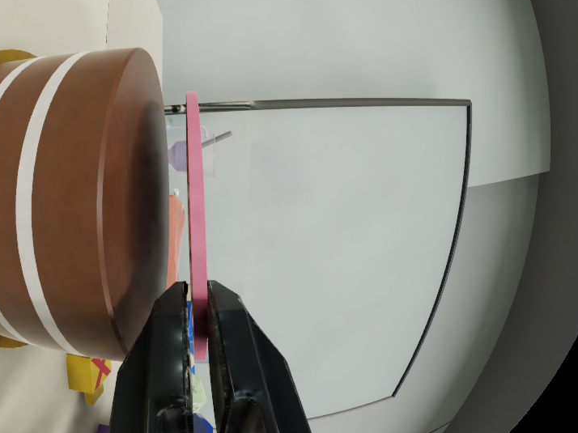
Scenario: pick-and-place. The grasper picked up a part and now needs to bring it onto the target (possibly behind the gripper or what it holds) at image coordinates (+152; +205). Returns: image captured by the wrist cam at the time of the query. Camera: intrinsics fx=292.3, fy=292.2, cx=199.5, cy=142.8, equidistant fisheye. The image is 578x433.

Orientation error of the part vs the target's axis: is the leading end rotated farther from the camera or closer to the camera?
closer
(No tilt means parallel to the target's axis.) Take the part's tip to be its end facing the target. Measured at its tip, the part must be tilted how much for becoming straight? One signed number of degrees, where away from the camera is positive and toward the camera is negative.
+3.1°
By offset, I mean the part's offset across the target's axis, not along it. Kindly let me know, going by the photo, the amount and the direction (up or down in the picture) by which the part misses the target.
Down, 9.4 mm
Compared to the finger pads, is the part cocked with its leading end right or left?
left
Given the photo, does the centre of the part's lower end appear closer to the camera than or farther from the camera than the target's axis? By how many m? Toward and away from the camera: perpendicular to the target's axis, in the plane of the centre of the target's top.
Unclear from this view: probably between 0.0040 m closer and 0.0080 m farther. I'd look again from closer, or from another side.
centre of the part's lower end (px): (188, 226)
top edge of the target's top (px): (156, 67)
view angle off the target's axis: 80.2°
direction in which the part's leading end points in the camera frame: [-1.00, 0.02, -0.05]
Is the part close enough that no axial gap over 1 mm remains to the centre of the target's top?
no
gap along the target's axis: 0.0164 m
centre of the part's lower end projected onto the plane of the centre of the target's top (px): (154, 225)
